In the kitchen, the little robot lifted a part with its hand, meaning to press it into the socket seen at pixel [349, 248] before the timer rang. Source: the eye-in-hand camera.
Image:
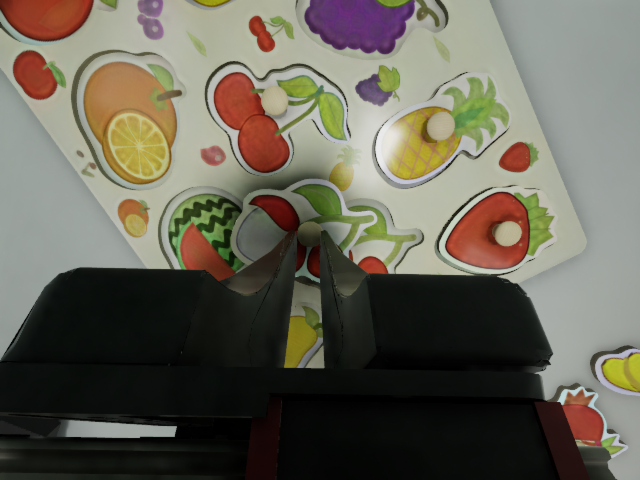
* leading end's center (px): (302, 229)
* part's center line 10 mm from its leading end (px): (301, 233)
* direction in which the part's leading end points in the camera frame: [0.00, -0.21, 0.98]
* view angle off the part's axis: 10.5 degrees
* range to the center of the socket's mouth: 16.6 cm
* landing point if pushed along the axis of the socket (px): (303, 228)

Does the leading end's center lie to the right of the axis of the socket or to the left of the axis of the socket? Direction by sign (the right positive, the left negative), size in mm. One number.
-25

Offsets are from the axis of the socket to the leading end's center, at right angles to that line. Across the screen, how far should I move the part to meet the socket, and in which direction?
25 mm to the right

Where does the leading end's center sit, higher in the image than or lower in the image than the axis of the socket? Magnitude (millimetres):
higher, 11 mm

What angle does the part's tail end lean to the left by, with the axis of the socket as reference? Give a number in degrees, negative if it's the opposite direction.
-0.7
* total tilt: 0.9 degrees
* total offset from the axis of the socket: 28 mm
